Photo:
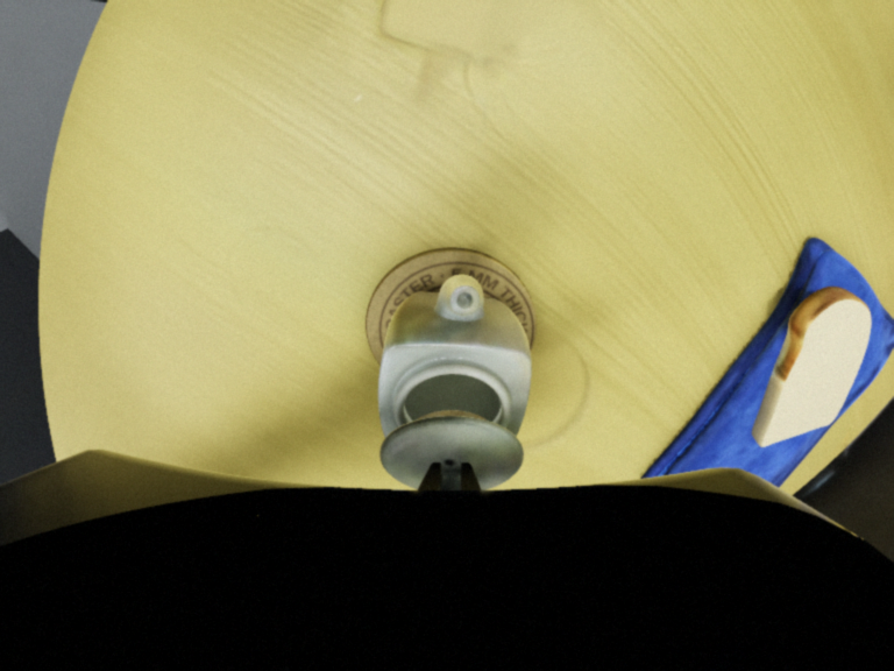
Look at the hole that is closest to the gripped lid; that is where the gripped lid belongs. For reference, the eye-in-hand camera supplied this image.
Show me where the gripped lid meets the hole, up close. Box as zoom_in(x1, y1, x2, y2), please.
zoom_in(360, 300, 560, 500)
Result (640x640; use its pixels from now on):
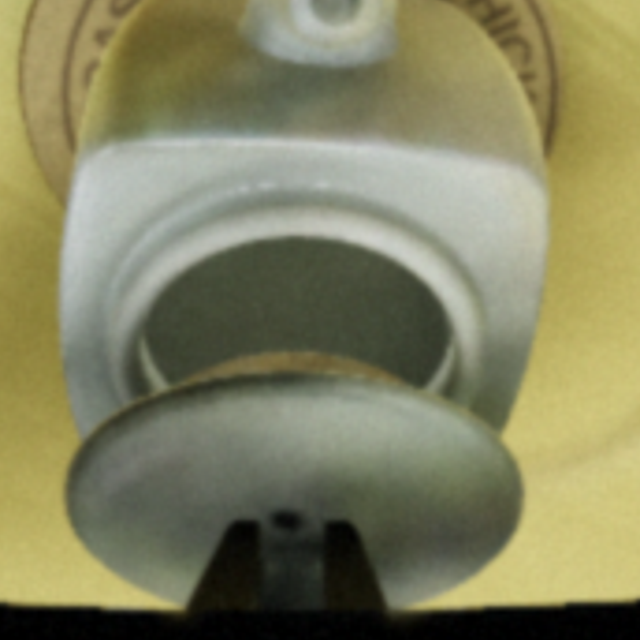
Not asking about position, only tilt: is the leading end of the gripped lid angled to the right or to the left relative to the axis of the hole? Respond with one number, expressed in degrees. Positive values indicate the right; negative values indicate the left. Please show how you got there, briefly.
Leading end at (294, 439)
20 mm back along its center line: (293, 579)
If it were straight, that would be at (293, 562)
The difference has a component of 0.2 px to the left
At about 8.68 px/mm, that's 0.2 / 8.68 = 0.0 mm
Its tail end leans asin(0.0 / 20) = 0° that way
Final answer: 0
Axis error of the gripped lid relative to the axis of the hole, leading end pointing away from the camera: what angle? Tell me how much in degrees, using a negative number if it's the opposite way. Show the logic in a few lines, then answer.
If it were straight, the gripped lid would be seen about 46° from end-on
It's seen about 56° from end-on
Its tail end leans 56 - 46 = 10° further from the camera, so its leading end points nearer to the camera
Final answer: -10
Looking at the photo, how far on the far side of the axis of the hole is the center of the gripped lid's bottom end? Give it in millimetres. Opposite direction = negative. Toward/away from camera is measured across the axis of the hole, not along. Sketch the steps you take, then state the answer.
Leading end at (294, 439), hole at (298, 369)
Gap along the axis ≈ 5.9 mm
Pushed straight in, it lands at (295, 406)
Its miss has a component of 37.3 px further from the camera
Scale that way ≈ 5.69 px/mm
Offset = 37.3 / 5.69 = 6.6 mm
Final answer: 6.6
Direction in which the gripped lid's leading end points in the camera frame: [0.02, -0.66, 0.75]
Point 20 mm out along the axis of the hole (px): (297, 486)
